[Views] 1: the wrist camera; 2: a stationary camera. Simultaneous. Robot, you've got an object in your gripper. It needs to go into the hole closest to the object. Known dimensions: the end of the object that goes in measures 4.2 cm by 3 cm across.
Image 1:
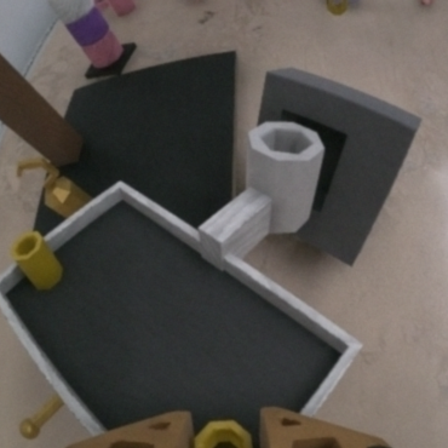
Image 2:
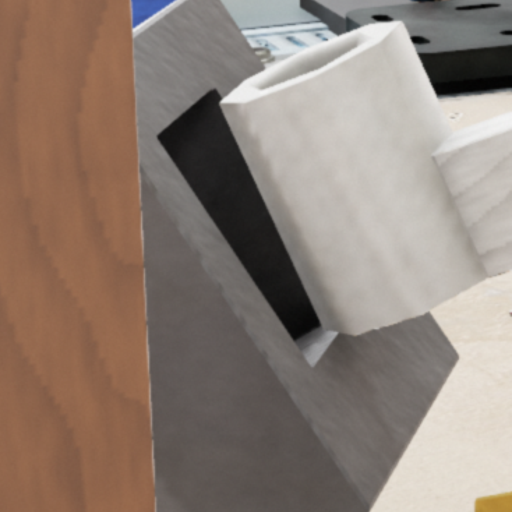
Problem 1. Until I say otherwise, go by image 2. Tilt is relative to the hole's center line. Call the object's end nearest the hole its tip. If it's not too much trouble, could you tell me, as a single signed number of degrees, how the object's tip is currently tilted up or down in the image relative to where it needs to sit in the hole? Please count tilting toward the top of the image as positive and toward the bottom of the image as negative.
+11°
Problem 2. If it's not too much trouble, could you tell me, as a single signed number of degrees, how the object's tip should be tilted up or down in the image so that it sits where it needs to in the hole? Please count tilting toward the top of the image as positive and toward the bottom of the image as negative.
-11°
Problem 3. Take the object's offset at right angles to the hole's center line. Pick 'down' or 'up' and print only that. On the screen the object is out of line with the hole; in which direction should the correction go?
down
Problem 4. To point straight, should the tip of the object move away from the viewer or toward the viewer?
toward
